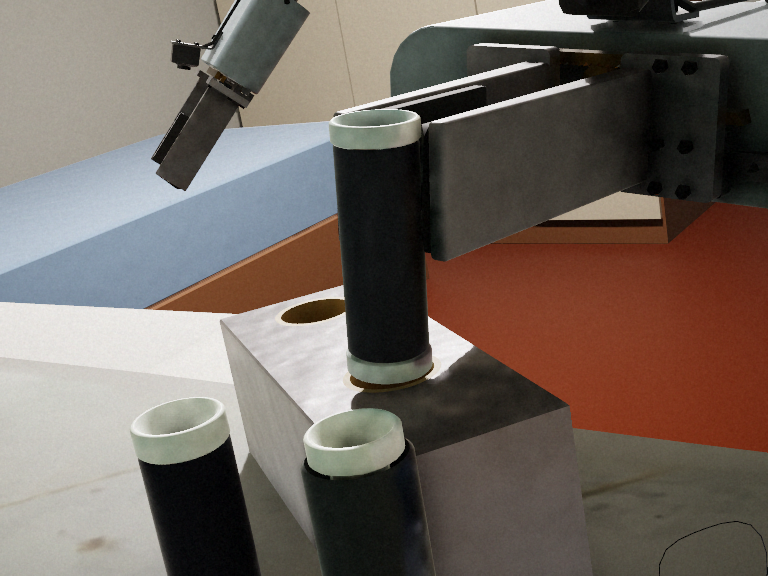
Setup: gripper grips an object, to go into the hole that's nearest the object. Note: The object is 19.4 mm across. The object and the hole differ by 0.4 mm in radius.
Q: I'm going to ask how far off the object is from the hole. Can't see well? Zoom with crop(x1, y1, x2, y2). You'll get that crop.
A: crop(210, 10, 670, 470)
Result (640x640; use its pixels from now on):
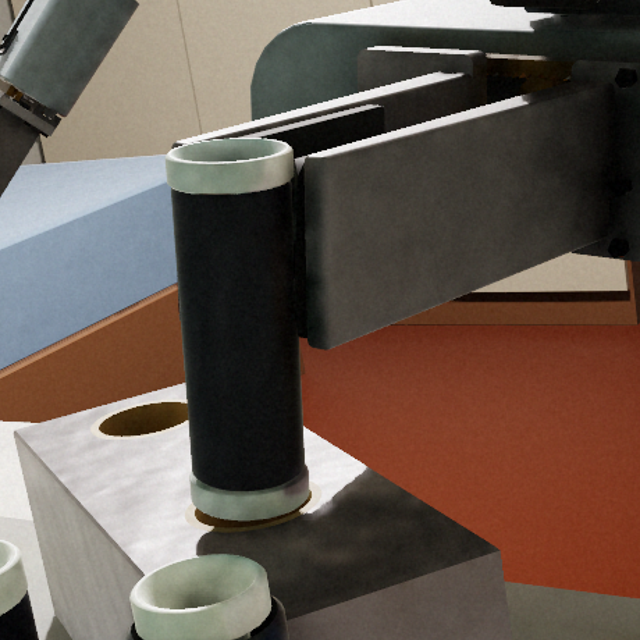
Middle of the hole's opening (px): x=253, y=503
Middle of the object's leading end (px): x=250, y=496
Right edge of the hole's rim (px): x=311, y=492
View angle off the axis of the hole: 69°
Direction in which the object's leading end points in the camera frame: [0.06, 0.94, 0.34]
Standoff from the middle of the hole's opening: 4 mm
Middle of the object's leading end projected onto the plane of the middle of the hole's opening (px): x=254, y=521
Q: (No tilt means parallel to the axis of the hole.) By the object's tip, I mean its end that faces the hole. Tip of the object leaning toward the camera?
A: No
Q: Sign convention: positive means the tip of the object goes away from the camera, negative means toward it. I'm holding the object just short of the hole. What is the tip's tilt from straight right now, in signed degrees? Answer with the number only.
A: 3
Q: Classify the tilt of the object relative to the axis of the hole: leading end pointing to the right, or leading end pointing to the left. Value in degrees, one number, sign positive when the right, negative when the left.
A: -6
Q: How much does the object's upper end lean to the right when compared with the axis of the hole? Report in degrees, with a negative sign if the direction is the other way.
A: +6
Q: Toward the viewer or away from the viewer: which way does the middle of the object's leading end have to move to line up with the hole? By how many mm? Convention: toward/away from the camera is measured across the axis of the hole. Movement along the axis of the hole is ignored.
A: 8 mm away
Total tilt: 7°
